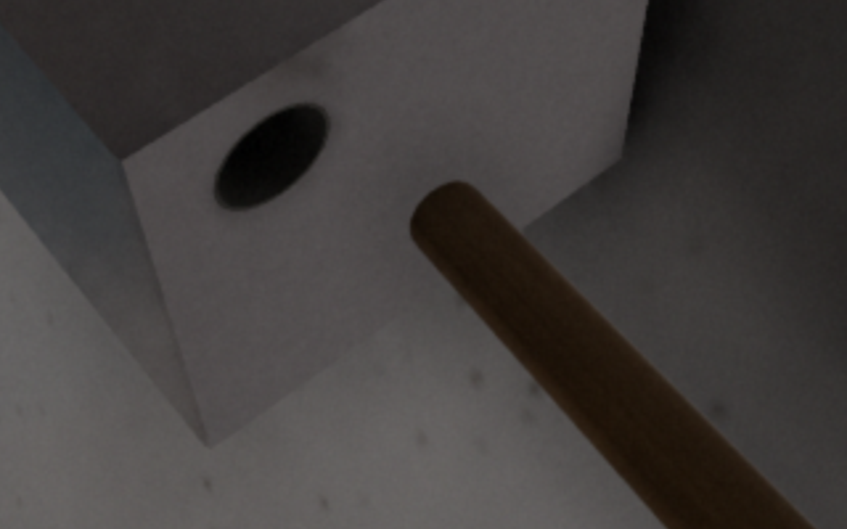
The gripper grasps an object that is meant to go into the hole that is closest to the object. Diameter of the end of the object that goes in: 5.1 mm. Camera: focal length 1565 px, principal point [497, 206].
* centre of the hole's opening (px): [273, 157]
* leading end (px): [433, 203]
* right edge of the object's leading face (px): [464, 175]
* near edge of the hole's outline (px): [248, 133]
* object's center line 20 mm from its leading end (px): [703, 490]
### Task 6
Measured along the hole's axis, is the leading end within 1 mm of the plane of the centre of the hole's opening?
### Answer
no
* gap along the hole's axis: 6.4 mm
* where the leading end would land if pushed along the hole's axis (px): [357, 123]
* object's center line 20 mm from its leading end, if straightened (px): [706, 487]
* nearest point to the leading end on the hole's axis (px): [350, 241]
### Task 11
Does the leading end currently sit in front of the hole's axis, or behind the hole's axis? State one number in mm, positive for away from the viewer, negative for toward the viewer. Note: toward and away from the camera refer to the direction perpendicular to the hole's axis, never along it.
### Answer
+3.4
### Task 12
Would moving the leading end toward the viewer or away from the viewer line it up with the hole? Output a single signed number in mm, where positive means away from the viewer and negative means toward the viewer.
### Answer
-3.4
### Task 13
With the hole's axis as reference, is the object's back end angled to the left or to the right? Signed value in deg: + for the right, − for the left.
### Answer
-0.5
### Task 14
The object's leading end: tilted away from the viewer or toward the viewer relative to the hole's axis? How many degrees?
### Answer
toward, 0.8°
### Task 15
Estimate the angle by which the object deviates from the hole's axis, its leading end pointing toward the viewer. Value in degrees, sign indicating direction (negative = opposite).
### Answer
+0.8
